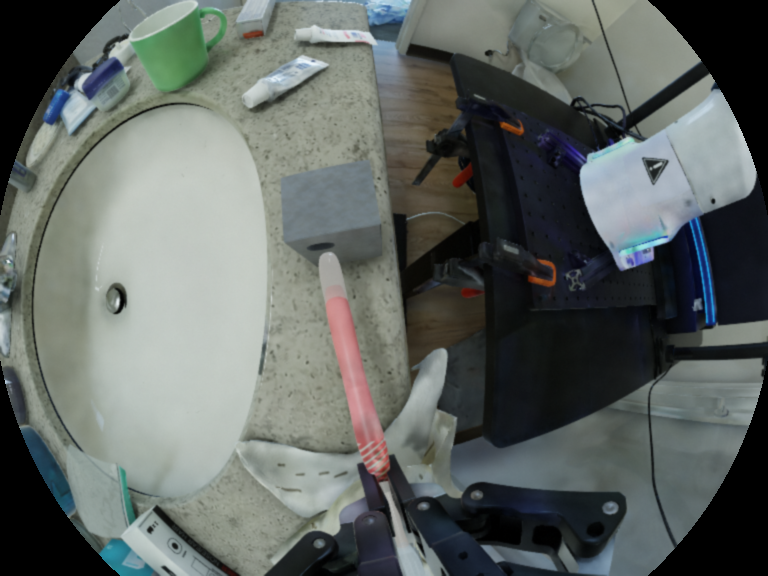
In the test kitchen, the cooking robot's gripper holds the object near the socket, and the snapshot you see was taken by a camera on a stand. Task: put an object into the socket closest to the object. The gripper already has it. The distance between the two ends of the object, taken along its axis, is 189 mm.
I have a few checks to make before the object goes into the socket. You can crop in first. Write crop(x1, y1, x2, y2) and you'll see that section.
crop(270, 230, 380, 340)
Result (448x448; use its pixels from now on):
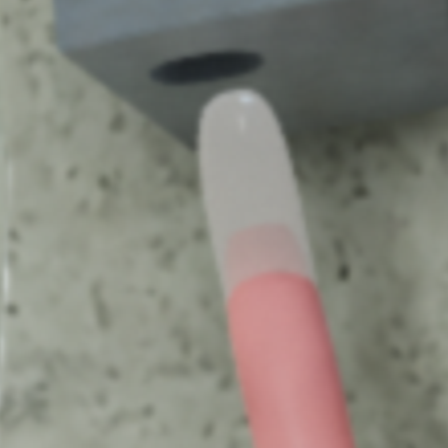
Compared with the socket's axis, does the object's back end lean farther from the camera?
No
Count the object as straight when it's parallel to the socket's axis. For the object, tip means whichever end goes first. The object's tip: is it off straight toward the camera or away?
Away, by 15°.
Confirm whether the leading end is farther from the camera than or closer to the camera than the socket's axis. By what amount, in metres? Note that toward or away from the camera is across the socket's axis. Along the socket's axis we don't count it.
0.0012 m farther
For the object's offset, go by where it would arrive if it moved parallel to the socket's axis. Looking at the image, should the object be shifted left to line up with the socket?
Yes
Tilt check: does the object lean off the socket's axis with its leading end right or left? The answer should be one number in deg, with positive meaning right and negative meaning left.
-3
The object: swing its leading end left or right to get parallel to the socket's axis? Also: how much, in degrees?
3° right
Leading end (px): (232, 98)
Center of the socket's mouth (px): (206, 68)
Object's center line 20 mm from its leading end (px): (259, 235)
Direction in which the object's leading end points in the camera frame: [-0.25, -0.90, 0.34]
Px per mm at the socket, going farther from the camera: 2.2
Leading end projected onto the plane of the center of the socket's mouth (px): (228, 67)
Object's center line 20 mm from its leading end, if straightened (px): (252, 247)
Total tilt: 15°
